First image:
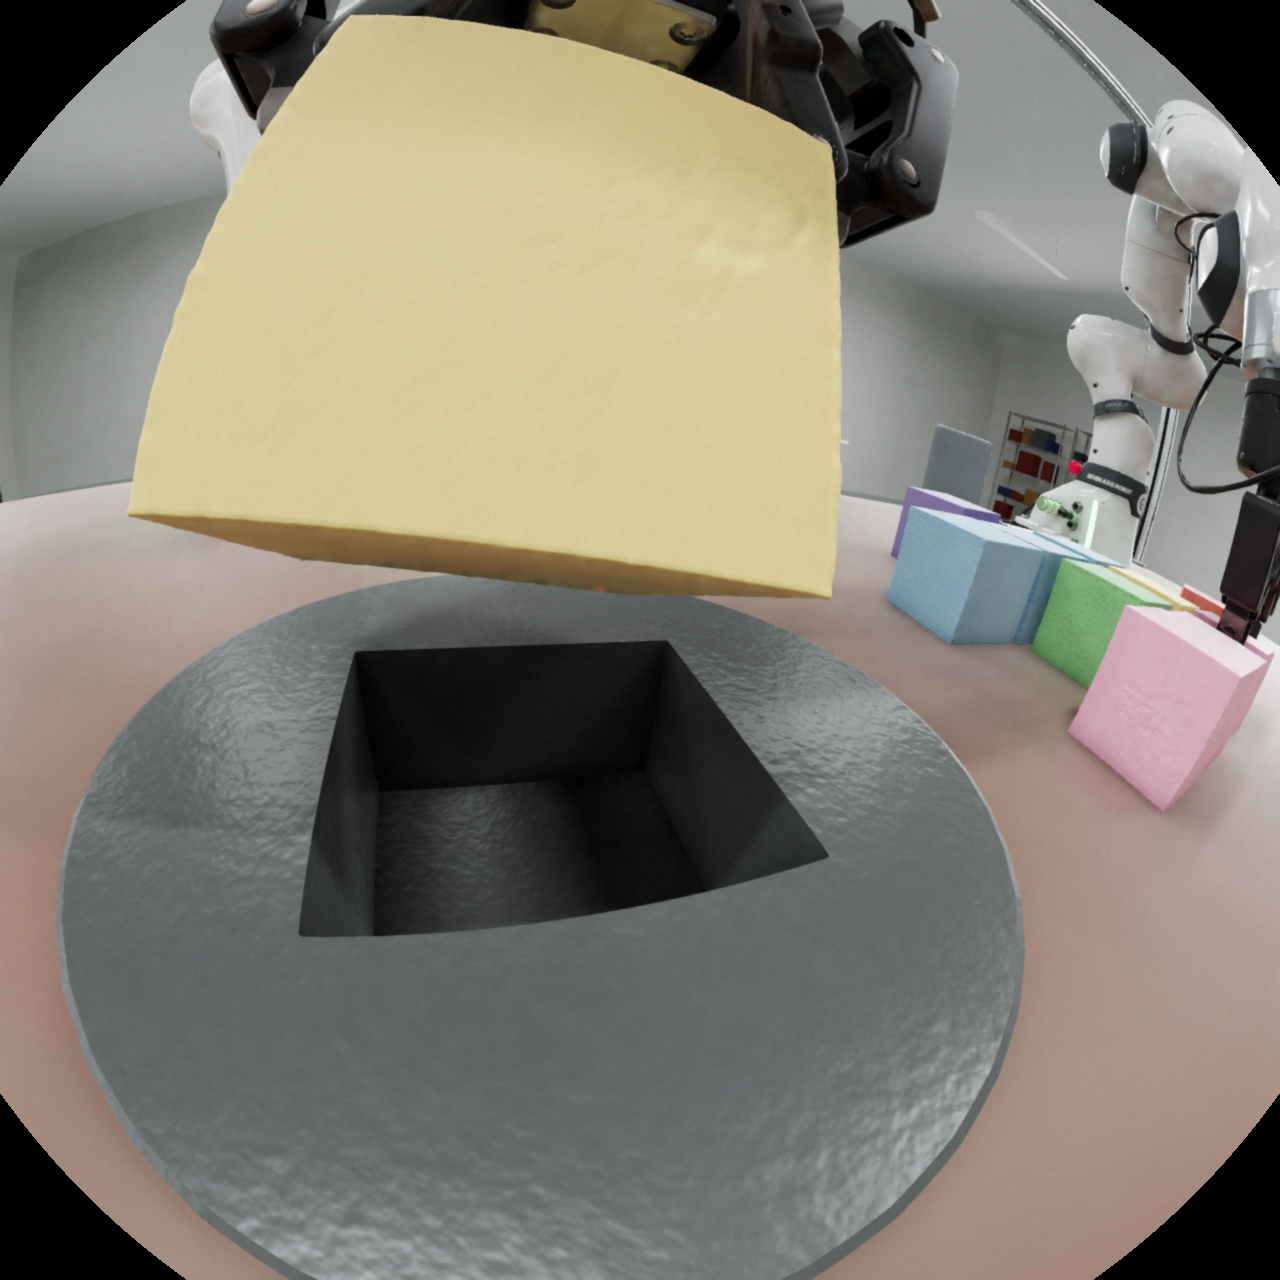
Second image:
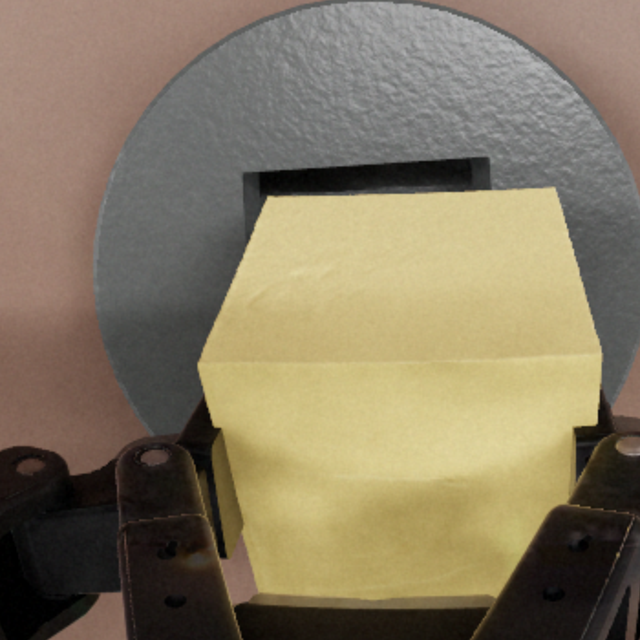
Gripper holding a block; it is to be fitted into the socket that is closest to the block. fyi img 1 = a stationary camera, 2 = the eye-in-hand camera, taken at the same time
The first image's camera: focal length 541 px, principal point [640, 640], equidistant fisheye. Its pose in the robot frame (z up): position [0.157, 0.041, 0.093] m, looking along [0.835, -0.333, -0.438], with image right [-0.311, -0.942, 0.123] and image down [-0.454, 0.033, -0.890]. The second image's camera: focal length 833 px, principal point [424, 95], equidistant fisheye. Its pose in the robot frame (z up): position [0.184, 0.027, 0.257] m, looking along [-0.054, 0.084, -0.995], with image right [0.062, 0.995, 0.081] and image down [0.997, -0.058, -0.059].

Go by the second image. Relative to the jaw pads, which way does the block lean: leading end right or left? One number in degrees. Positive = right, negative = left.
0
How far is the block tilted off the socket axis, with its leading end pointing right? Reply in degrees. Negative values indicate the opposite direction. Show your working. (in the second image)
Leading end at [417, 309]
50 mm back along its center line: [408, 463]
If it were straight, that would be at [438, 367]
The difference has a component of 28.9 px left
At about 5.78 px/mm, that's 28.9 / 5.78 = 5.0 mm
Its tail end leans asin(5.0 / 50) = 6° that way, so its leading end points right
=> 6
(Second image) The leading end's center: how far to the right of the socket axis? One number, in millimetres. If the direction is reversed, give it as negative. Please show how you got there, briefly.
Leading end at [417, 309], socket at [373, 284]
Gap along the axis ≈ 26.6 mm
Pushed straight in, it lands at [409, 289]
Its miss has a component of 36.5 px right
Scale that way ≈ 3.87 px/mm
Offset = 36.5 / 3.87 = 9.4 mm
=> 9.4
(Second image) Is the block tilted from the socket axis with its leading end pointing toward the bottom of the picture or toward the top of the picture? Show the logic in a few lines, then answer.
Leading end at [417, 309]
50 mm back along its center line: [408, 463]
If it were straight, that would be at [438, 367]
The difference has a component of 103.2 px toward the bottom of the picture
At about 5.35 px/mm, that's 103.2 / 5.35 = 19.3 mm
Its tail end leans asin(19.3 / 50) = 23° that way, so its leading end points toward the top of the picture
=> Up
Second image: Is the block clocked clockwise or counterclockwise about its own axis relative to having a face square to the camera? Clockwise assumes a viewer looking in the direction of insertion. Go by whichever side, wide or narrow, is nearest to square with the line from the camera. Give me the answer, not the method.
Counterclockwise
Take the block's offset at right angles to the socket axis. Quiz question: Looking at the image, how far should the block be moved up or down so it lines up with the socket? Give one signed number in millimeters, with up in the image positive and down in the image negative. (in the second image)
+1.3 mm
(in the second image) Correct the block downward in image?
No
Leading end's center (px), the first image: [474, 569]
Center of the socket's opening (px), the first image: [541, 742]
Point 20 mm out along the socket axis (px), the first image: [546, 620]
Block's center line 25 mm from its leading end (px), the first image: [503, 385]
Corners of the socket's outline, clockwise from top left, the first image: [355, 651], [667, 640], [834, 858], [297, 936]
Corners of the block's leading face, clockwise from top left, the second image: [265, 195], [556, 186], [550, 403], [299, 408]
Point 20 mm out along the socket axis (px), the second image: [375, 299]
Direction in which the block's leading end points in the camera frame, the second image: [0.03, -0.33, 0.94]
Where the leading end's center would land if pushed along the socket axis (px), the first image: [478, 738]
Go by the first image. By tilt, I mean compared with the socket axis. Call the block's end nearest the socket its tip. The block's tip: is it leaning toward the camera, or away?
toward
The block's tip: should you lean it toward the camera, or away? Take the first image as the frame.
away
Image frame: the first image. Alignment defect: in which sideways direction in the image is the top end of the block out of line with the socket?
Right
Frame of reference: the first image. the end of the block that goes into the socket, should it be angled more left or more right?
right
